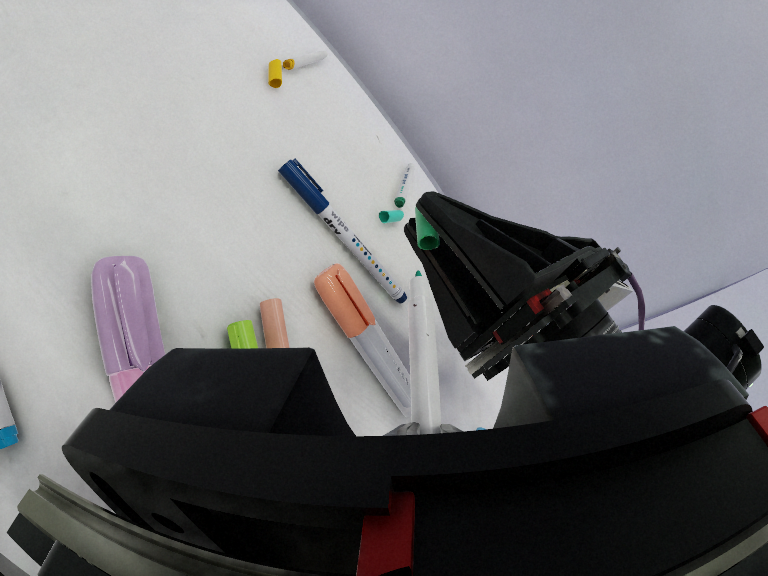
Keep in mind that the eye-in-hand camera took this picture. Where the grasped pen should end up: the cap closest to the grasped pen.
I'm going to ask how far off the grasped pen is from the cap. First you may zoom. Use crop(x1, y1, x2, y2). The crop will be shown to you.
crop(350, 210, 480, 340)
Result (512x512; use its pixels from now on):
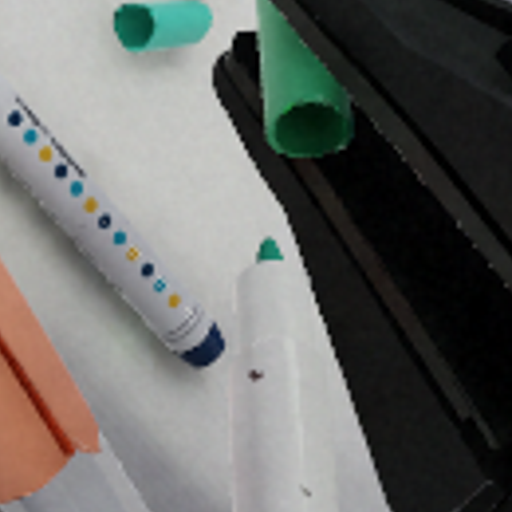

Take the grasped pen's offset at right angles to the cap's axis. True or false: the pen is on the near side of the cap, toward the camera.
True

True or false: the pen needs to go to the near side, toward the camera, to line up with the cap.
False

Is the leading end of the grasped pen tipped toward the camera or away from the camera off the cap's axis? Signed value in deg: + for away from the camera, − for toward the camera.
-6

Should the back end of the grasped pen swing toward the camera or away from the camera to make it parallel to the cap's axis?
toward
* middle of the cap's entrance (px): (310, 129)
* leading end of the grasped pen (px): (268, 238)
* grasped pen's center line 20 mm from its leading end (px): (277, 376)
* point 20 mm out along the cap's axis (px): (322, 239)
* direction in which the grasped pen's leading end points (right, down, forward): [0.00, -0.84, 0.54]
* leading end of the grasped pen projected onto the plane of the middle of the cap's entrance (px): (259, 123)
